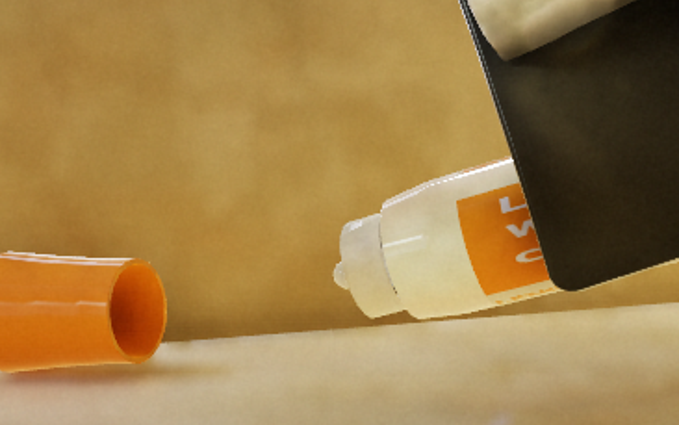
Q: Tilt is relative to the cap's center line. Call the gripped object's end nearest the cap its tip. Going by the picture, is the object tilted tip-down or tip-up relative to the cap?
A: tip-down
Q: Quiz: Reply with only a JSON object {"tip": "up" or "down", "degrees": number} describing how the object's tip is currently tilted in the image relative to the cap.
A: {"tip": "down", "degrees": 13}
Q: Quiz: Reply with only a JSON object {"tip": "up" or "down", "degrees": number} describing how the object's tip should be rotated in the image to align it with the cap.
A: {"tip": "up", "degrees": 13}
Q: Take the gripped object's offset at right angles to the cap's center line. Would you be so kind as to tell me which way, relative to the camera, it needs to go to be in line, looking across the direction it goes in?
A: Away from the camera
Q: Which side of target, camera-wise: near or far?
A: Near.
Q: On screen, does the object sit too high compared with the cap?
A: Yes
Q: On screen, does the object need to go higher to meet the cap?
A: No
